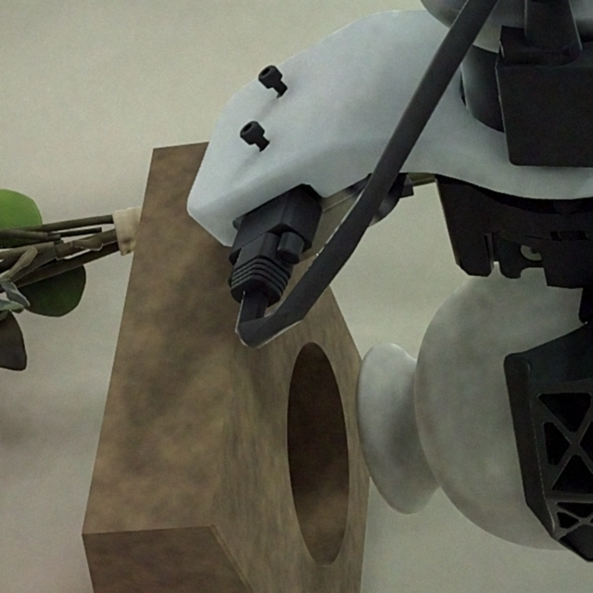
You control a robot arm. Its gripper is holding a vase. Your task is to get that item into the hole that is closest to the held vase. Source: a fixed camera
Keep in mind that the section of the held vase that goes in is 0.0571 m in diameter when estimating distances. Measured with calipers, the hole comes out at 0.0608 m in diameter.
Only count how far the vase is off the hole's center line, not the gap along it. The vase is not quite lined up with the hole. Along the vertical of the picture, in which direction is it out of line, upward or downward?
Upward
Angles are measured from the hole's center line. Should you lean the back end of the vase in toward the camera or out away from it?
away
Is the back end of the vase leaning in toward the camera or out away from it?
toward
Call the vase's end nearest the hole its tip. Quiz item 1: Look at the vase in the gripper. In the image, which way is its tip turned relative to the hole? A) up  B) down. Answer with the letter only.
B
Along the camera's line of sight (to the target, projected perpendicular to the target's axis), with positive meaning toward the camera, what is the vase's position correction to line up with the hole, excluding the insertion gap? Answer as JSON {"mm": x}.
{"mm": 2.4}
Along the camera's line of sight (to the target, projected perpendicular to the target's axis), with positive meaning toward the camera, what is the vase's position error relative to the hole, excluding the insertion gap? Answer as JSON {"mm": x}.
{"mm": -2.4}
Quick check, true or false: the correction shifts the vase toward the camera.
True
